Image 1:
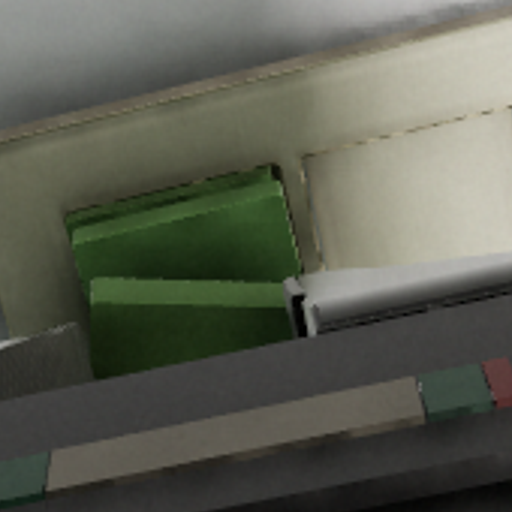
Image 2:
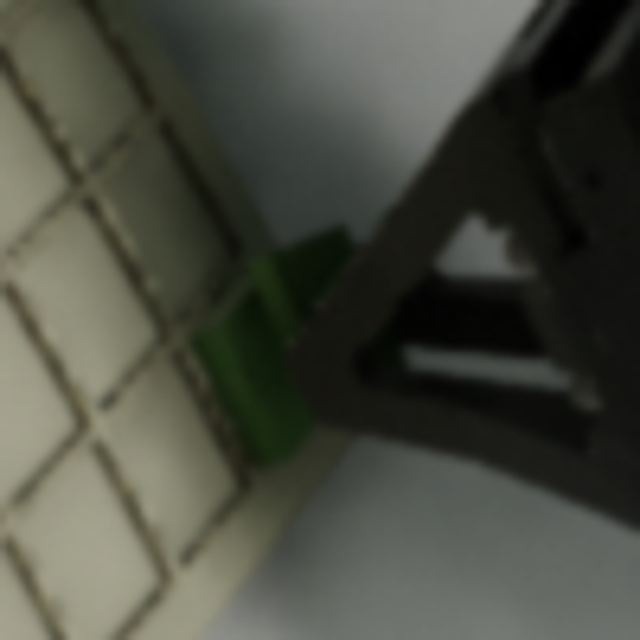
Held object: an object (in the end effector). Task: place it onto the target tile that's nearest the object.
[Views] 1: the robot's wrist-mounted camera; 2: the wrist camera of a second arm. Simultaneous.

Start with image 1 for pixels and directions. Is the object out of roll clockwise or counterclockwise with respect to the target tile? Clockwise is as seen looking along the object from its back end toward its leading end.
clockwise
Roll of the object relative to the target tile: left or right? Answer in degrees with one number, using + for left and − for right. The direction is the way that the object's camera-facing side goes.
-17
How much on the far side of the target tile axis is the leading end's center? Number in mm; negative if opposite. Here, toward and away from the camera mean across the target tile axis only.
3.1
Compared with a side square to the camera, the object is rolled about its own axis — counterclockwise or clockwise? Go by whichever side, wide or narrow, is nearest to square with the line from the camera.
clockwise
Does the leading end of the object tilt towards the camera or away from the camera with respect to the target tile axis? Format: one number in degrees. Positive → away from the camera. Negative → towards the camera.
-8
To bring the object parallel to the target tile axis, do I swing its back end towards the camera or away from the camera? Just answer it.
towards
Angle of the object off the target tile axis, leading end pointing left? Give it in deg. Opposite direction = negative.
0
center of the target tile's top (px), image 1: (201, 316)
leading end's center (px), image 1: (200, 375)
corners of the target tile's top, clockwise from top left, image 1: (69, 243), (283, 191), (329, 385), (125, 432)
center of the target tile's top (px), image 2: (285, 356)
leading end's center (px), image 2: (320, 322)
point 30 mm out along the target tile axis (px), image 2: (412, 310)
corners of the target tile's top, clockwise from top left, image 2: (278, 253), (349, 384), (290, 462), (218, 327)
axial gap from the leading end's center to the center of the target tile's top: 9.7 mm
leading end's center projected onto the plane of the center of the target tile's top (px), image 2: (280, 337)
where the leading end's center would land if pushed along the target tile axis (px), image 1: (198, 340)
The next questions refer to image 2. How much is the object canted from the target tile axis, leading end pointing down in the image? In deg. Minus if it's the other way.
8
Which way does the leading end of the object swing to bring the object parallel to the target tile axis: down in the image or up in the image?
up
